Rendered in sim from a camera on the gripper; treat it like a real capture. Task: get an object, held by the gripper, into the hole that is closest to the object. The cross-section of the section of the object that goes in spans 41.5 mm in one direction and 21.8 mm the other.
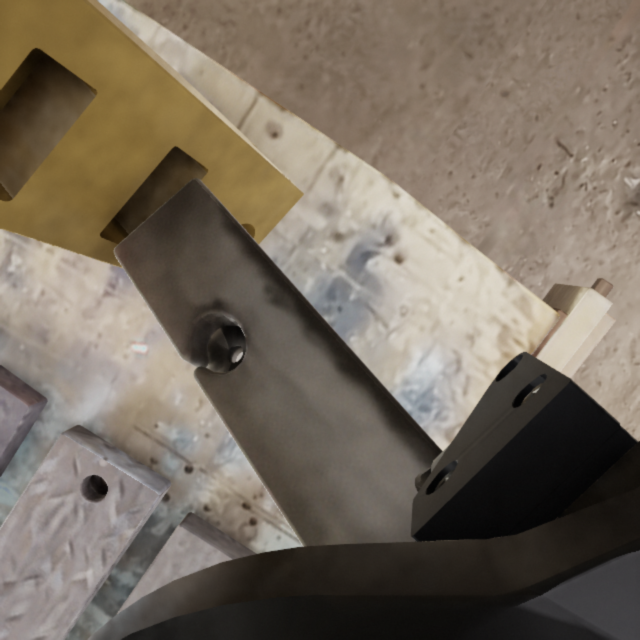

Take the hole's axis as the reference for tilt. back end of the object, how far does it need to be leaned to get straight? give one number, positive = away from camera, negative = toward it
+11°
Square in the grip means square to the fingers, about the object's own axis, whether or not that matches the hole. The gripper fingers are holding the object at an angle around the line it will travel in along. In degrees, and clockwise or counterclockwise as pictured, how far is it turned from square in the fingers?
9 degrees, clockwise
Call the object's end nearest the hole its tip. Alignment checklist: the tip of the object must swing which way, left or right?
left
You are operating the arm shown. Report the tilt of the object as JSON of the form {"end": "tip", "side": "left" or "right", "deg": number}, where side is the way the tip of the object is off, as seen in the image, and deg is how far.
{"end": "tip", "side": "right", "deg": 3}
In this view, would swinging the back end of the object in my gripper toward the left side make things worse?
Yes
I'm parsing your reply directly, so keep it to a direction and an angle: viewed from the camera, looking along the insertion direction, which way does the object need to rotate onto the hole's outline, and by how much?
counterclockwise 8°
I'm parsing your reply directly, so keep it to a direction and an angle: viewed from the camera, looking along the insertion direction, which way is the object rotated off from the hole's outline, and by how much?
clockwise 8°
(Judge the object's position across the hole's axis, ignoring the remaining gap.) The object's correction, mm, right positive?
3 mm
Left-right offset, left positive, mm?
3 mm
